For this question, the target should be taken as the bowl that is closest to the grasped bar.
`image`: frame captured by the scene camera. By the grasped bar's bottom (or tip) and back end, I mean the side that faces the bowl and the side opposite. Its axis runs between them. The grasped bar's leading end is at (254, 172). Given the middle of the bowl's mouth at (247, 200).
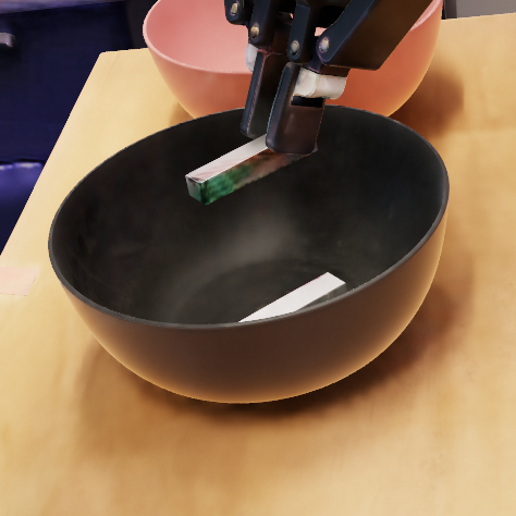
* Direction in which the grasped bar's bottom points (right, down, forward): [0.15, 0.88, 0.44]
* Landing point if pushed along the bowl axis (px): (258, 191)
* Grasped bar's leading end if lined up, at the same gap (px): (244, 181)
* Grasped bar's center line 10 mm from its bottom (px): (250, 152)

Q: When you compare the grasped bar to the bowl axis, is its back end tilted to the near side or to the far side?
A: Far side

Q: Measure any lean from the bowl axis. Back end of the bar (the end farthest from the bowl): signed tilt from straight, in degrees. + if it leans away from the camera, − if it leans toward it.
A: 2°

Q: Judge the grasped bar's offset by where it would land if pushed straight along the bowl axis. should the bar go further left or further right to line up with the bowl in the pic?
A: further left

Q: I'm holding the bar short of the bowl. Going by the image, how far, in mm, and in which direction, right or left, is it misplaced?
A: 5.2 mm, right

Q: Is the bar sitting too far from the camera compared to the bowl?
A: Yes

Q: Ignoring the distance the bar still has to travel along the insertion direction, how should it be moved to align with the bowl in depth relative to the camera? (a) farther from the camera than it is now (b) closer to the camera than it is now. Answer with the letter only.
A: b
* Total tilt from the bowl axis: 2°
